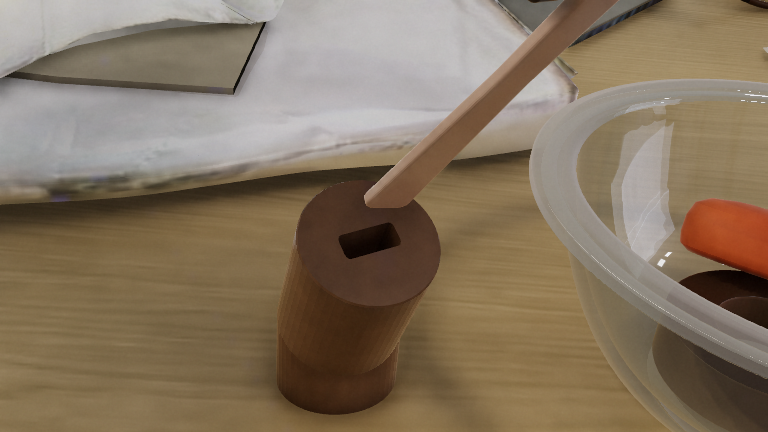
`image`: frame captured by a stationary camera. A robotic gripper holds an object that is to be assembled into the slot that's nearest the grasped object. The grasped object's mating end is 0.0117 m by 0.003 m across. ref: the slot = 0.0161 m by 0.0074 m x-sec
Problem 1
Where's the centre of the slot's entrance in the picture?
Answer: [369, 240]

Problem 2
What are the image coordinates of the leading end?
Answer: [382, 203]

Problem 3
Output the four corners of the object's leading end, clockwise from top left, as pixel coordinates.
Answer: [361, 197], [400, 198], [402, 209], [363, 208]

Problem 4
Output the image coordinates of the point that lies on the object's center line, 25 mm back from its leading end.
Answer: [429, 157]

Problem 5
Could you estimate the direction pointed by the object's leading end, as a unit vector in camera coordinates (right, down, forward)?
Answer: [-0.42, 0.39, 0.82]

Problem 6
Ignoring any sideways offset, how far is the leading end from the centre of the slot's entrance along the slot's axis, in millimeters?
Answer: 16.9 mm

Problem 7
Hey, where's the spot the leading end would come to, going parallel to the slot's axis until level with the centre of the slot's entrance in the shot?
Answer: [368, 238]

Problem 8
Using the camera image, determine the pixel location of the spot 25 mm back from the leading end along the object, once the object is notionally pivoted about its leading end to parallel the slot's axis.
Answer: [405, 142]

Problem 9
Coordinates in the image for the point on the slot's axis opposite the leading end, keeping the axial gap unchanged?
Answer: [383, 205]

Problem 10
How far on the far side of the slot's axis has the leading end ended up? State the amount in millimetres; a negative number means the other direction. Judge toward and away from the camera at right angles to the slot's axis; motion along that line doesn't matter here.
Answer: +0.5

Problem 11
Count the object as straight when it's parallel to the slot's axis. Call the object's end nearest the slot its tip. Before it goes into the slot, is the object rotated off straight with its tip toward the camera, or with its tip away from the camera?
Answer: It's rotated with its tip away from the camera.

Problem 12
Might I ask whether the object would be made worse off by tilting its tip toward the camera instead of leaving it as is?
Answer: No

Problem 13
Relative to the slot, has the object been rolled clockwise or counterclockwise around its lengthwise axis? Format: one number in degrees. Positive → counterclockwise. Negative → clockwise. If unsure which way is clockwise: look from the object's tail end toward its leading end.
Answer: -11
